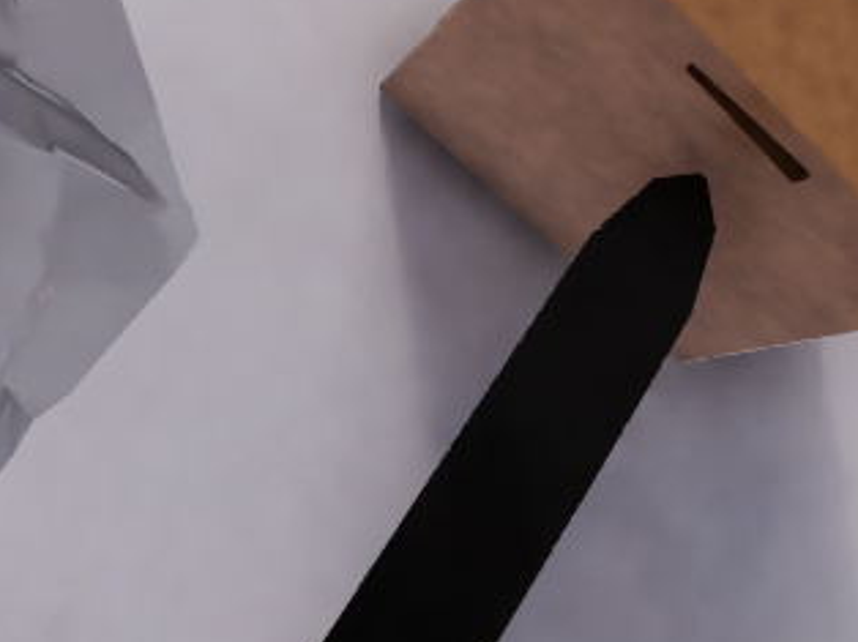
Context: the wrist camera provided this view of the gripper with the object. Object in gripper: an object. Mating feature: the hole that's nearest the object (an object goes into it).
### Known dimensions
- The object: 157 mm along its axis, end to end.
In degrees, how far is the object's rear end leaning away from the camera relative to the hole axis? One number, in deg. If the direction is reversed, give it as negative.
+1

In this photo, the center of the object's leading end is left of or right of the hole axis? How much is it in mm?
0 mm

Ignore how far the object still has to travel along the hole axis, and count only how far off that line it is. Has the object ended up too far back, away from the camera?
Yes

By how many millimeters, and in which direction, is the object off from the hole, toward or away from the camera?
10 mm away from the camera
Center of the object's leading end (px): (703, 175)
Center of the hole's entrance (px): (744, 124)
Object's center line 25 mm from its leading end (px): (602, 335)
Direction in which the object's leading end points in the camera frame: [0.53, -0.82, 0.20]
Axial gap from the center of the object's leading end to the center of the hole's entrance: 3 mm
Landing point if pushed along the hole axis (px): (715, 158)
